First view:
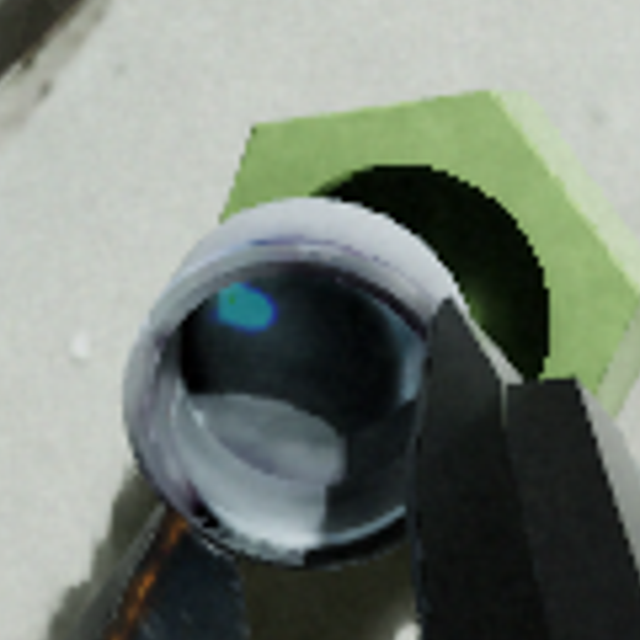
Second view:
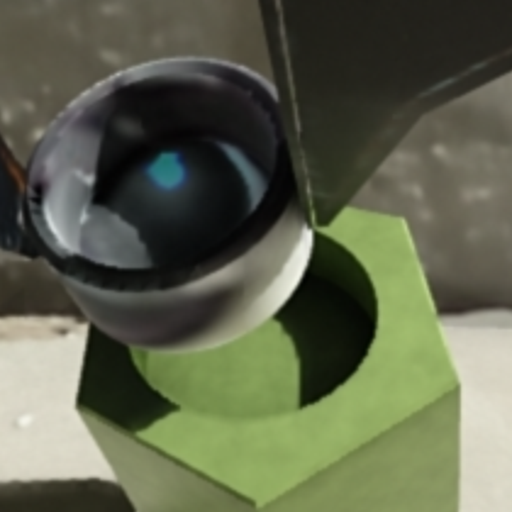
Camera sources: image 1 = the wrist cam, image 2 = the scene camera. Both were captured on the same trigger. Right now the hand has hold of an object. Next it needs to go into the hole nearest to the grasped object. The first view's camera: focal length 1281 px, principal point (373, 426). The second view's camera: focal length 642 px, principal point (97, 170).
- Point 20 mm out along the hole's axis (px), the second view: (210, 186)
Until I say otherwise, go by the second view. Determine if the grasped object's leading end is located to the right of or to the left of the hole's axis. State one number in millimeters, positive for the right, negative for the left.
-5
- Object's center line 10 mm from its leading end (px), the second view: (162, 189)
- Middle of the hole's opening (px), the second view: (244, 306)
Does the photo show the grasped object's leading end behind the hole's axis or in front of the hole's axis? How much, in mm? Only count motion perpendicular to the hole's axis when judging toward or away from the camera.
3 mm behind
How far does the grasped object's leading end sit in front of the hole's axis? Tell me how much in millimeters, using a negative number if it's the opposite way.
-3
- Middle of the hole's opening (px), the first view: (398, 319)
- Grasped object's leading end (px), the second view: (183, 237)
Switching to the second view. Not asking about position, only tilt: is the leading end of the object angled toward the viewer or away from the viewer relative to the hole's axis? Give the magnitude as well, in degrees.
13° away
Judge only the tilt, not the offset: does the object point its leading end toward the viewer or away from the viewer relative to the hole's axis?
Away
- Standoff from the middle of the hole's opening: 11 mm
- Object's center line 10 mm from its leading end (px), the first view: (302, 394)
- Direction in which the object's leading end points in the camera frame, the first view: [0.07, -0.43, 0.90]
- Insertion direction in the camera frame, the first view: [0.23, -0.25, 0.94]
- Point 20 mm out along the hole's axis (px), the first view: (349, 359)
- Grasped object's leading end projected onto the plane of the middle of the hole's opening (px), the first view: (344, 330)
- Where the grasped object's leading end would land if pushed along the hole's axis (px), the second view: (203, 296)
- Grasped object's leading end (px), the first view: (315, 351)
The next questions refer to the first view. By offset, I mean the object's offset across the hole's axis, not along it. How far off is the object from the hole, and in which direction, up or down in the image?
1 mm down
